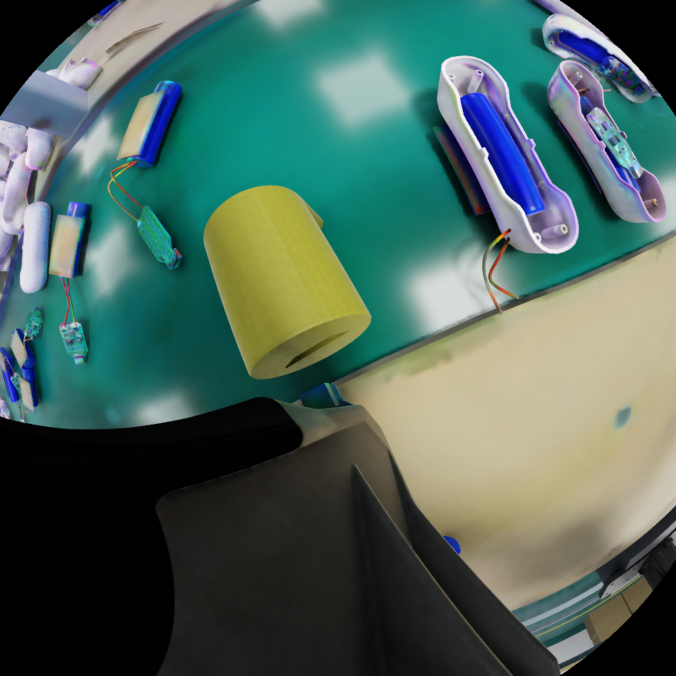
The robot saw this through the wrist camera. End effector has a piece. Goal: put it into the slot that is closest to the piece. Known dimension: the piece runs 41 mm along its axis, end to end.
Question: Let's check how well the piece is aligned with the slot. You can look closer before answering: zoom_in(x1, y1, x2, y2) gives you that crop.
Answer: zoom_in(210, 290, 350, 430)
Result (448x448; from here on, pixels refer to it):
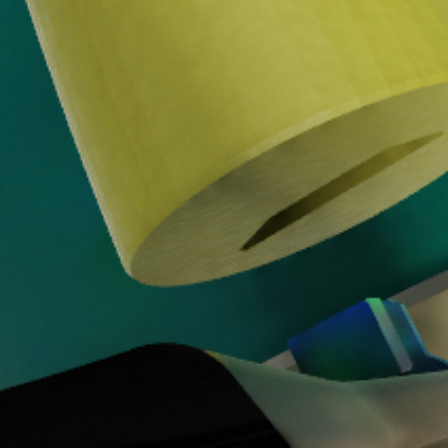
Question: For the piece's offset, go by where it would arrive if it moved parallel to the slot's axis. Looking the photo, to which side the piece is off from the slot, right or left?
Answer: Left
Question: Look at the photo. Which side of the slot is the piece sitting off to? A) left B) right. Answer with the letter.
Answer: A
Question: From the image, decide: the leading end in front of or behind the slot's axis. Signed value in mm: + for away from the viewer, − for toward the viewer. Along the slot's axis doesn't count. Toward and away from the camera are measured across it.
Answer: 7
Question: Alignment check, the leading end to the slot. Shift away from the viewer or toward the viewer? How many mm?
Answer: 7 mm toward
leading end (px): [334, 318]
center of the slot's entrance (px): [328, 192]
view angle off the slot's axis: 76°
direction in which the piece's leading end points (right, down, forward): [-0.44, -0.87, 0.22]
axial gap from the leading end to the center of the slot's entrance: 9 mm
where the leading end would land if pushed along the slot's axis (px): [291, 228]
